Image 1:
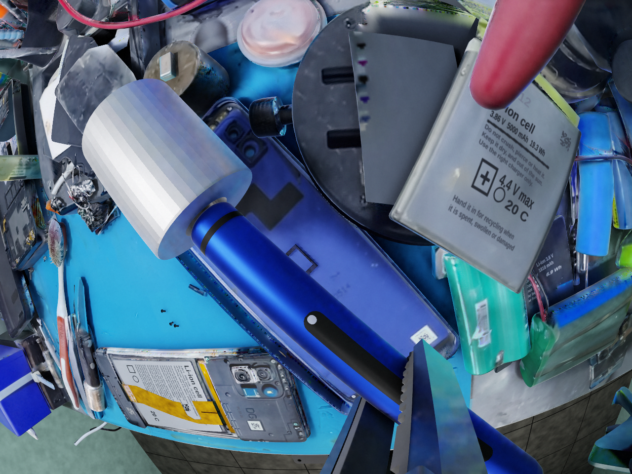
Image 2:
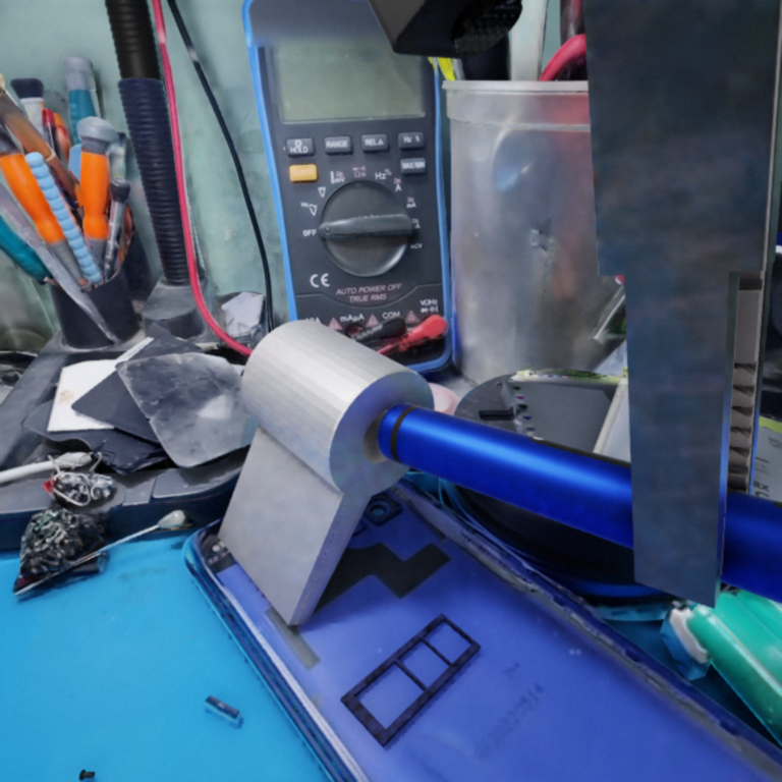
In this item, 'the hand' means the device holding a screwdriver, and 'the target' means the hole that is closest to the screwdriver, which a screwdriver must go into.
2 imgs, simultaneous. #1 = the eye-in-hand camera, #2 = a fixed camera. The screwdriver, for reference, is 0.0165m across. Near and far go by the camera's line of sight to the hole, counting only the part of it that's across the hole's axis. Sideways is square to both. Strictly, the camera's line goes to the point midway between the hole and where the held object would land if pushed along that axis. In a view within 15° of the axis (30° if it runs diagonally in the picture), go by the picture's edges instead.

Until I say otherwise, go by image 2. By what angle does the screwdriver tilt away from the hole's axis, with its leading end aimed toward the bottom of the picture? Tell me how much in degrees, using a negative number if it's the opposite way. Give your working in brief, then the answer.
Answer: Leading end at [394, 430]
50 mm back along its center line: [566, 484]
If it were straight, that would be at [548, 528]
The difference has a component of 47.1 px toward the top of the picture
At about 4.6 px/mm, that's 47.1 / 4.6 = 10.2 mm
Its rear end leans asin(10.2 / 50) = 12° that way, so its leading end points toward the bottom of the picture
So: 12
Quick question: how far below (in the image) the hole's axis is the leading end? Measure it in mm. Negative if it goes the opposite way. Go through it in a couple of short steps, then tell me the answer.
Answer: Leading end at [394, 430], hole at [385, 436]
Gap along the axis ≈ 2.2 mm
Pushed straight in, it lands at [388, 426]
Its miss has a component of 9.6 px toward the top of the picture
Scale that way ≈ 3.55 px/mm
Offset = 9.6 / 3.55 = 2.7 mm
So: -2.7
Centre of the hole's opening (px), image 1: [206, 216]
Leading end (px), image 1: [208, 220]
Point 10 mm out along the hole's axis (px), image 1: [227, 239]
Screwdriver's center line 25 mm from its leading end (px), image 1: [267, 276]
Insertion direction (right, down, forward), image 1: [-0.70, -0.72, -0.03]
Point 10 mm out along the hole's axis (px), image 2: [410, 452]
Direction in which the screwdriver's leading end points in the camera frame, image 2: [-0.74, -0.19, 0.64]
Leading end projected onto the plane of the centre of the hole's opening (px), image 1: [204, 215]
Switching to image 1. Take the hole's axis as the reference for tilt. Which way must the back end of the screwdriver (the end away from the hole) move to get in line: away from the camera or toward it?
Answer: Away from the camera
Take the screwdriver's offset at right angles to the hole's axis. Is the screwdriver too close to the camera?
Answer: Yes.
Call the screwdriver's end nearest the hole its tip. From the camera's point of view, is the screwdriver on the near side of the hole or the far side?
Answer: The near side.
